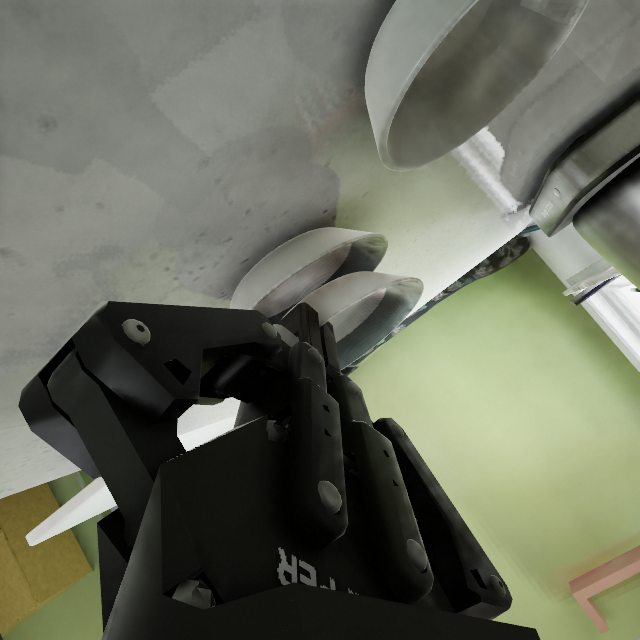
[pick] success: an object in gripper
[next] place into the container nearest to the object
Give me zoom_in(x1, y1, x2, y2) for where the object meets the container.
zoom_in(140, 180, 440, 480)
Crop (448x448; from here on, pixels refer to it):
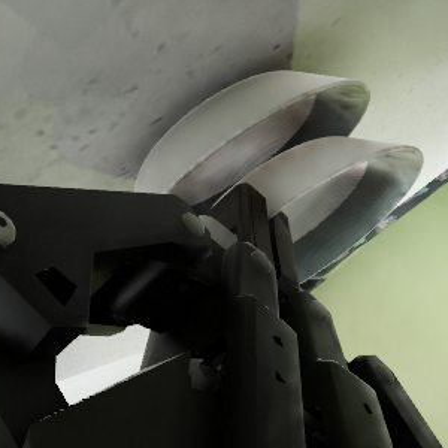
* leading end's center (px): [268, 195]
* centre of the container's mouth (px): [252, 179]
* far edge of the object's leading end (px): [283, 216]
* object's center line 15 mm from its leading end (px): [295, 233]
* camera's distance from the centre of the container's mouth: 22.0 cm
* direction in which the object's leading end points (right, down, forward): [-0.55, -0.78, 0.30]
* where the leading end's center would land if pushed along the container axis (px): [257, 179]

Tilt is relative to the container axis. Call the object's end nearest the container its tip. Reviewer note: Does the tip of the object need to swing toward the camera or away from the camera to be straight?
The tip needs to swing 6° toward the camera.

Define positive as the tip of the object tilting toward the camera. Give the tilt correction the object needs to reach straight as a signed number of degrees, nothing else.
6

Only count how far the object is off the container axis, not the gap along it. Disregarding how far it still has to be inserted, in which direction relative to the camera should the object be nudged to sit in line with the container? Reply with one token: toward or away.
toward

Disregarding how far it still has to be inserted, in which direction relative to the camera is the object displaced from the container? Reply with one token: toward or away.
away

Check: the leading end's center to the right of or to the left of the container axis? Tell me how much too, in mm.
right, 1 mm
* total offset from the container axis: 4 mm
